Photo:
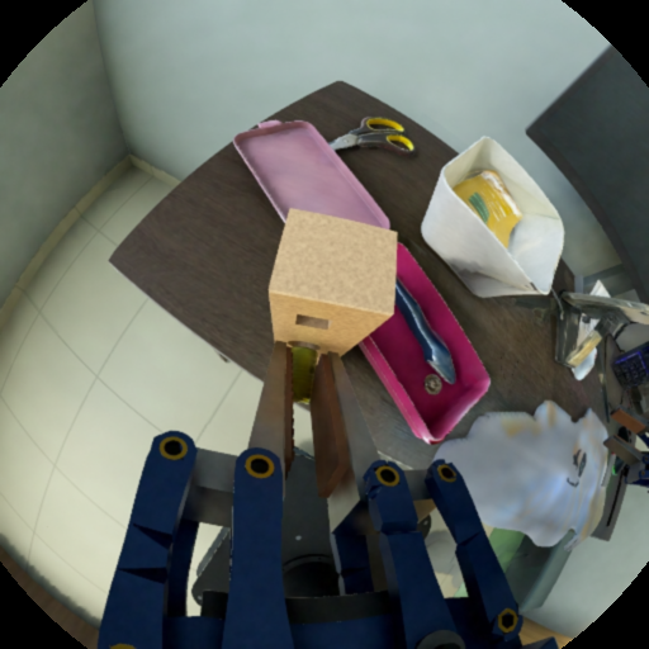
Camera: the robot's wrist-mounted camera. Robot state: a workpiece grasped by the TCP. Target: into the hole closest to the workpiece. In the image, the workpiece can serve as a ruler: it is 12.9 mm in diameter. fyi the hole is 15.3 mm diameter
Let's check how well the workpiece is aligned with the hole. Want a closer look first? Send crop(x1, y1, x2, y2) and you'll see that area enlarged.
crop(240, 280, 370, 410)
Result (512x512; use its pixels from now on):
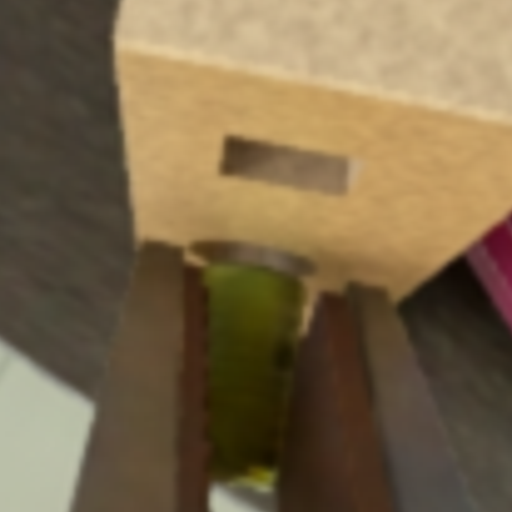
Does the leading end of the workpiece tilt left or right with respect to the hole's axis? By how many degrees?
0°
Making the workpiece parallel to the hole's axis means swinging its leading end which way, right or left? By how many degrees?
0°
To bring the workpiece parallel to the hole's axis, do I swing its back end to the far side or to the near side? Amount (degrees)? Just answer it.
far side, 1°
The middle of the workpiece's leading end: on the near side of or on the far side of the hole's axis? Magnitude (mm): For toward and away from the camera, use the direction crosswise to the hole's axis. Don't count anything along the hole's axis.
Can't tell exactly from this view: somewhere between 9.0 mm to the near side and 3.0 mm to the far side. I'd look again from closer, or from another side.
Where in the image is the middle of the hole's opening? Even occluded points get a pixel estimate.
x=253, y=259
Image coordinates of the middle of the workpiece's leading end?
x=252, y=274
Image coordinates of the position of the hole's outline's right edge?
x=321, y=270
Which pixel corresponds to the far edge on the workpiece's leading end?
x=250, y=285
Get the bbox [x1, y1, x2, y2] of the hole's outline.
[186, 240, 320, 276]
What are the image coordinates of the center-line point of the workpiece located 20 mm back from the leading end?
x=222, y=456
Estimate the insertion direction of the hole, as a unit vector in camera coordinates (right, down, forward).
[0.15, -0.95, 0.29]
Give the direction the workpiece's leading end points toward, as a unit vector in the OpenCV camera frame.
[0.14, -0.94, 0.30]
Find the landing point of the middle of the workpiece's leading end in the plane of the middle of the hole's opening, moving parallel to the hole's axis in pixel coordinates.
x=255, y=255
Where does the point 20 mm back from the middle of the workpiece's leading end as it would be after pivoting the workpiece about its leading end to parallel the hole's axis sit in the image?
x=222, y=456
